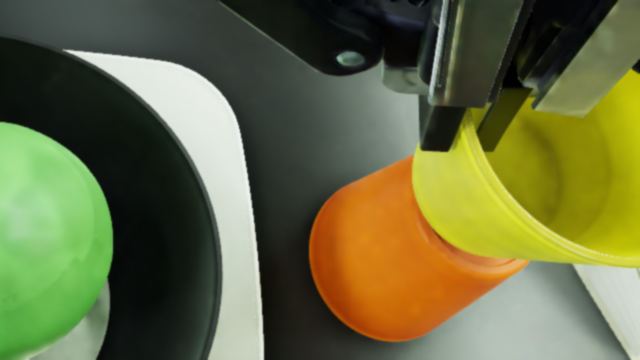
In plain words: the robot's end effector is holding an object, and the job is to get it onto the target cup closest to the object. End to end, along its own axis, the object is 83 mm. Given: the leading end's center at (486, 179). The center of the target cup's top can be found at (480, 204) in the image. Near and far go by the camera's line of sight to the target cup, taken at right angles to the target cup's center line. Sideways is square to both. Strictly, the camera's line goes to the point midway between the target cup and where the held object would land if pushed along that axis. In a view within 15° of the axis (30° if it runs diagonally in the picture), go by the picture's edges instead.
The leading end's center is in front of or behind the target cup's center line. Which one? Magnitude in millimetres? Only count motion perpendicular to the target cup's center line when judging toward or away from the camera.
0.4 mm in front

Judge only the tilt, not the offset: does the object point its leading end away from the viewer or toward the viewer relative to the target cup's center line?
away

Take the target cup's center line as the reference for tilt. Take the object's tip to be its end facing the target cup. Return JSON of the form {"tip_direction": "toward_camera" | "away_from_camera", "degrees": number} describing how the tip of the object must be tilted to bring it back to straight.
{"tip_direction": "toward_camera", "degrees": 13}
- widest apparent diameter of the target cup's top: 150 px
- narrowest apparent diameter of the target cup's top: 121 px
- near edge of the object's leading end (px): (423, 217)
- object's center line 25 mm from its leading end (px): (516, 161)
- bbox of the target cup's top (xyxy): [413, 136, 544, 278]
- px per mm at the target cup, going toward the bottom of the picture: 2.8
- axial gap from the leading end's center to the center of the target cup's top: 11.1 mm
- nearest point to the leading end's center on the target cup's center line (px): (497, 194)
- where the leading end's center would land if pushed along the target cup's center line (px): (470, 189)
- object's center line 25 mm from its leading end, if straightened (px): (528, 153)
